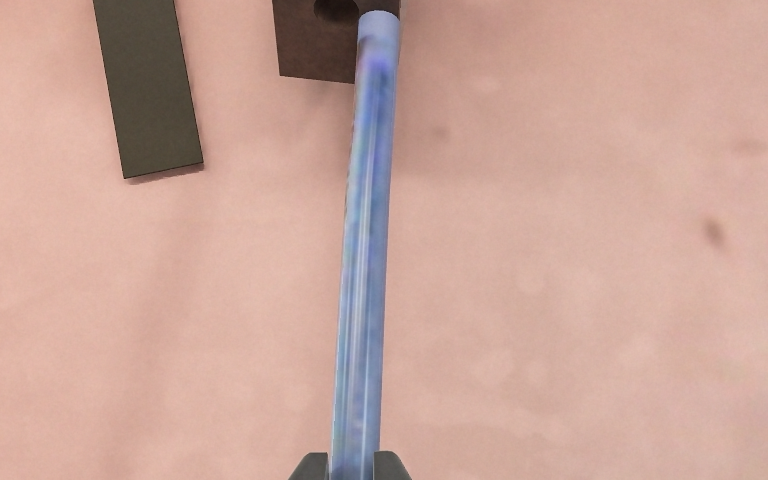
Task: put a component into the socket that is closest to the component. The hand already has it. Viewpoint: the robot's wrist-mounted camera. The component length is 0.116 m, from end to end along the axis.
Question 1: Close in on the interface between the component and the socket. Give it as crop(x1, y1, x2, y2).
crop(250, 0, 480, 230)
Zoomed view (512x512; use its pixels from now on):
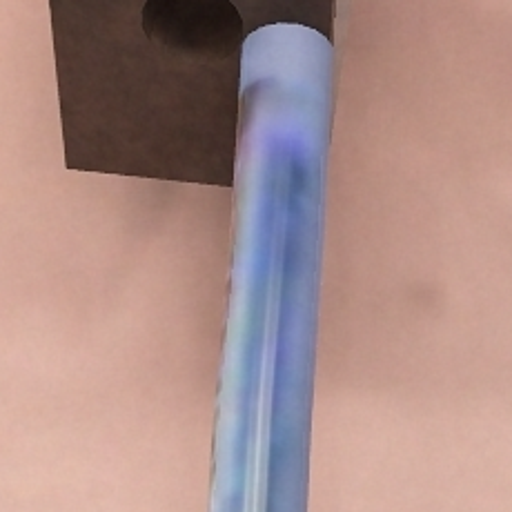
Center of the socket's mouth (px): (192, 24)
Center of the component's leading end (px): (287, 51)
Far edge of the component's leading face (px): (280, 78)
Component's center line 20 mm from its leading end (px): (276, 266)
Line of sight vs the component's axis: 54.3 degrees
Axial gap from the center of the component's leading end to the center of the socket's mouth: 1.2 mm
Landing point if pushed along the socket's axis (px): (289, 41)

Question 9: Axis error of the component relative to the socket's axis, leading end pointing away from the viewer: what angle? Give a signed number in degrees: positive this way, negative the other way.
-12.6

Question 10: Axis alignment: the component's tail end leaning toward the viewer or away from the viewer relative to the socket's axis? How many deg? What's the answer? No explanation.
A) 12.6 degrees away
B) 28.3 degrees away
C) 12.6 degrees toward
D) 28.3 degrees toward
A

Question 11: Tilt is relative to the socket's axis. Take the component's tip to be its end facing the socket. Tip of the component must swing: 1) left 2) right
2

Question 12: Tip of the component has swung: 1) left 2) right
1
